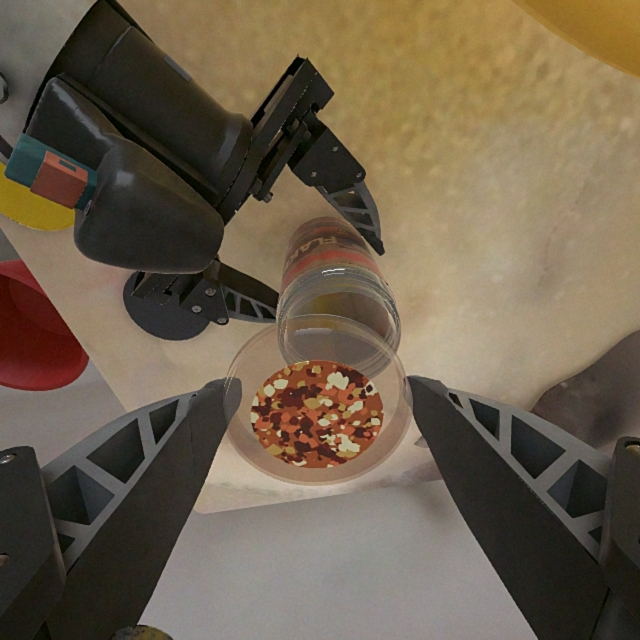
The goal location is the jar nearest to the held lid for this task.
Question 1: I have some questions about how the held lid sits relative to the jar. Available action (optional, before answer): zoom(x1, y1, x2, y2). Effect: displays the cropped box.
zoom(130, 160, 450, 480)
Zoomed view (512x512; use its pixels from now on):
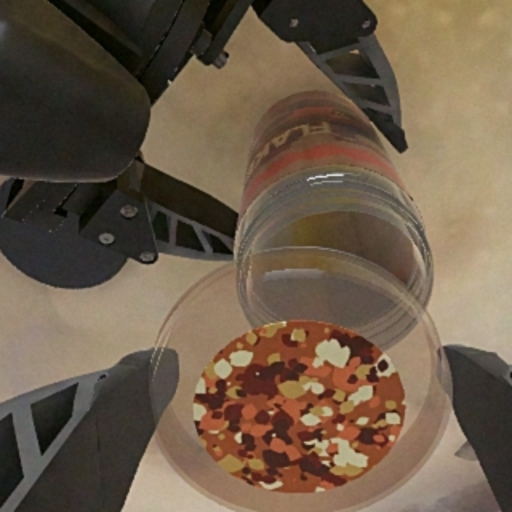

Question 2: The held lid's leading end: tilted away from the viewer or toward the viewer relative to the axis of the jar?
Away

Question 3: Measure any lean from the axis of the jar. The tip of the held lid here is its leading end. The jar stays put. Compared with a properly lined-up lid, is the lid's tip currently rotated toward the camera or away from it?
The tip is rotated 8° away from the camera.

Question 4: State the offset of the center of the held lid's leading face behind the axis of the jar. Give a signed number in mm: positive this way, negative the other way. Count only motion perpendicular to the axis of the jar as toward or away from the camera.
-4.1

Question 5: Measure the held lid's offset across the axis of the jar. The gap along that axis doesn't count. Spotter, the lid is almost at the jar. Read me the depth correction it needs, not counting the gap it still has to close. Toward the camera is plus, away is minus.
-4.1 mm

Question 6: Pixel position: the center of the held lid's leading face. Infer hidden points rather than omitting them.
(298, 378)

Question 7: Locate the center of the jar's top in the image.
(336, 293)

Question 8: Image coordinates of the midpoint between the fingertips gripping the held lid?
(299, 389)

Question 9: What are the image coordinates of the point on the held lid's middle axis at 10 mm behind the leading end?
(299, 406)

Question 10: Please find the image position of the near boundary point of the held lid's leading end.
(281, 245)

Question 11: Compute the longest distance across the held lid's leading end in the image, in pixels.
289

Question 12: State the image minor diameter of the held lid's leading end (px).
241

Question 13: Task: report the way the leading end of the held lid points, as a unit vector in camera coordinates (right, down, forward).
[-0.03, -0.38, 0.92]

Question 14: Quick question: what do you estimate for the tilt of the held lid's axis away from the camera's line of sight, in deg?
36

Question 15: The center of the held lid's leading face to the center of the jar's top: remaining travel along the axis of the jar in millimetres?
38.1 mm

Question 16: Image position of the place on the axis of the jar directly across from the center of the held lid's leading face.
(352, 386)

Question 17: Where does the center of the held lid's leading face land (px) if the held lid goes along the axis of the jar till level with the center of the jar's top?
(294, 286)

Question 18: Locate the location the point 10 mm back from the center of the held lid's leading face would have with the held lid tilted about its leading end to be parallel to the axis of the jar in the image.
(300, 411)

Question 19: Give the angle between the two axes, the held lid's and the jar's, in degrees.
8
